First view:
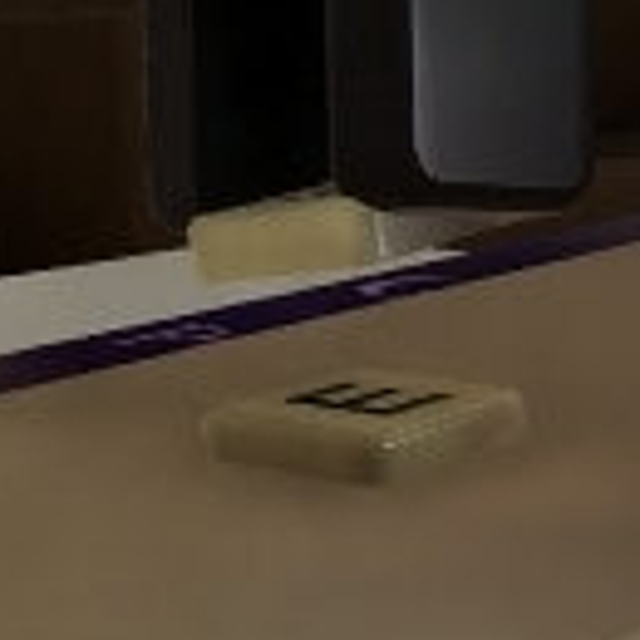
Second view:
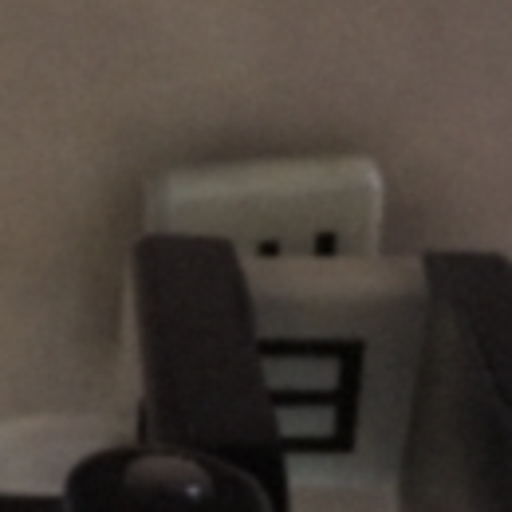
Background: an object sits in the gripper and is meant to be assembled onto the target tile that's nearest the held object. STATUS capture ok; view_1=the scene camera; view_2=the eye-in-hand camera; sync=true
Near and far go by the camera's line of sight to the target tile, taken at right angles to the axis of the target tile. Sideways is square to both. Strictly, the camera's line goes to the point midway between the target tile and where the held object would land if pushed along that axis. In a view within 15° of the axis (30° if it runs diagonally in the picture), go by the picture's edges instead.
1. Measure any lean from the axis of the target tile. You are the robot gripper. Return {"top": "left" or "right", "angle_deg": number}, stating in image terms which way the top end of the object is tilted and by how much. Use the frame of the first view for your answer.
{"top": "left", "angle_deg": 8.2}

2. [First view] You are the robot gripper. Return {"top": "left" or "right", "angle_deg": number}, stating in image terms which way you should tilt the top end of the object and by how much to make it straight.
{"top": "right", "angle_deg": 8.2}

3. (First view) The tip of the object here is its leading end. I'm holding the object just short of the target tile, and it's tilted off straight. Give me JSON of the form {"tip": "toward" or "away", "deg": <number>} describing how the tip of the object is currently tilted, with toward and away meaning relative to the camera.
{"tip": "toward", "deg": 2.4}

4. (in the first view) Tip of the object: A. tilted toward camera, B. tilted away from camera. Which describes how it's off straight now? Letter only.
A

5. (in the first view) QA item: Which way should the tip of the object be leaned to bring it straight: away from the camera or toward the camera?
The tip should be leaned 2.4° away from the camera.
